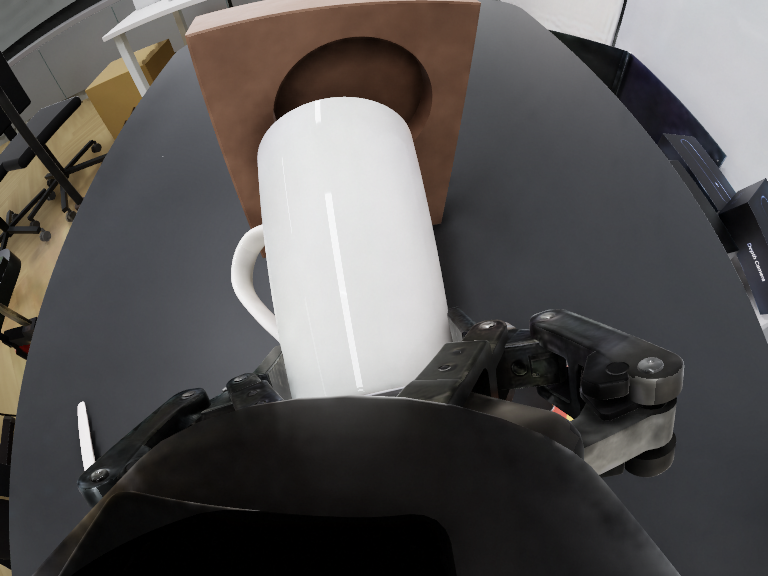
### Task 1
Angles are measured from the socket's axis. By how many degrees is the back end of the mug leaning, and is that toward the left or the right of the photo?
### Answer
5.3°, toward the left.
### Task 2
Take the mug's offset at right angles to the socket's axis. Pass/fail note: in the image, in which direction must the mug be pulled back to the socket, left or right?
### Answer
Right
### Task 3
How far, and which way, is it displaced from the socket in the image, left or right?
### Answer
17.3 mm left
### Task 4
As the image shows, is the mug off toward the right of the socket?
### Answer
No
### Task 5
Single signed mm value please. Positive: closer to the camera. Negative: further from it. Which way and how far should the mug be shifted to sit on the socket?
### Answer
18.2
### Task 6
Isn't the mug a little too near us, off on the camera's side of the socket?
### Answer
No
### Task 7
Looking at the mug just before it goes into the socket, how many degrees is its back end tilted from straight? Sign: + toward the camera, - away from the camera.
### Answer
-9.8°
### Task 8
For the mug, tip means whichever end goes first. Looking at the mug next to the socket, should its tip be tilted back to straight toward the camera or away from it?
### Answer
Its tip should be tilted back away from the camera.
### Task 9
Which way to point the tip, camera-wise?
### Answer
Away from the camera.
